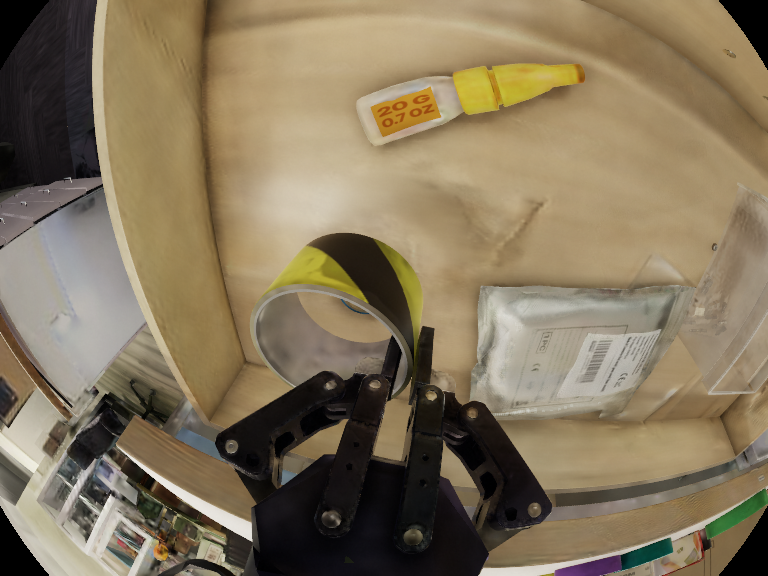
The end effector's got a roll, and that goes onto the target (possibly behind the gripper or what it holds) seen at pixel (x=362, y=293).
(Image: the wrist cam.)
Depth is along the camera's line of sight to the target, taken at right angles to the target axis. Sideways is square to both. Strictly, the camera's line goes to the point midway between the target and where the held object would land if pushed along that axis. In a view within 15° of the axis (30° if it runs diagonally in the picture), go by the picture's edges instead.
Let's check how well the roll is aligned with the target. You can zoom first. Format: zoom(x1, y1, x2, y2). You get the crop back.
zoom(240, 200, 430, 390)
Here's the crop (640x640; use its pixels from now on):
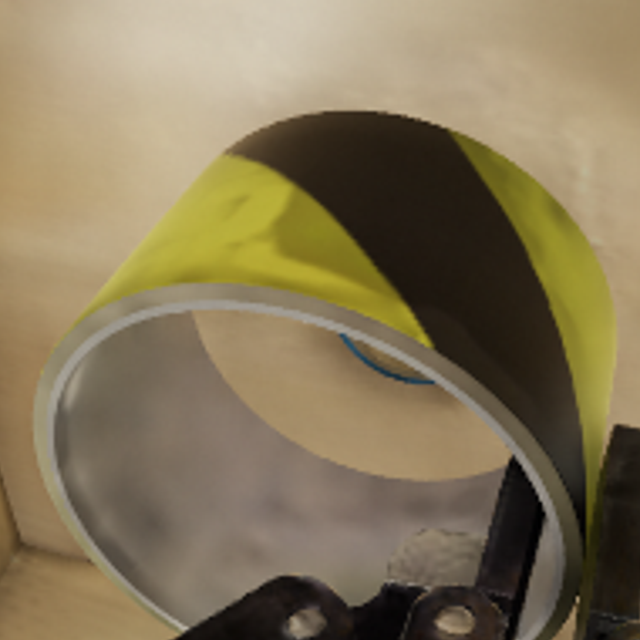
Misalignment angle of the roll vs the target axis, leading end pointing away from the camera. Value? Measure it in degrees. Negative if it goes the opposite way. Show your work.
If it were straight, the roll would be seen about 39° from end-on
It's seen about 39° from end-on
Its rear end leans 39 - 39 = 0°
So: 0
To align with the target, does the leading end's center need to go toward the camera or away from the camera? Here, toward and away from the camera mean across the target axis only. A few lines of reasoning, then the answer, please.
Leading end at (382, 325), target at (413, 315)
Gap along the axis ≈ 10.6 mm
Pushed straight on, it lands at (396, 293)
Its miss has a component of 13.2 px toward the camera
Scale that way ≈ 4.12 px/mm
Offset = 13.2 / 4.12 = 3.2 mm
So: away
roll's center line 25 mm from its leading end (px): (342, 411)
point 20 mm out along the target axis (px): (388, 378)
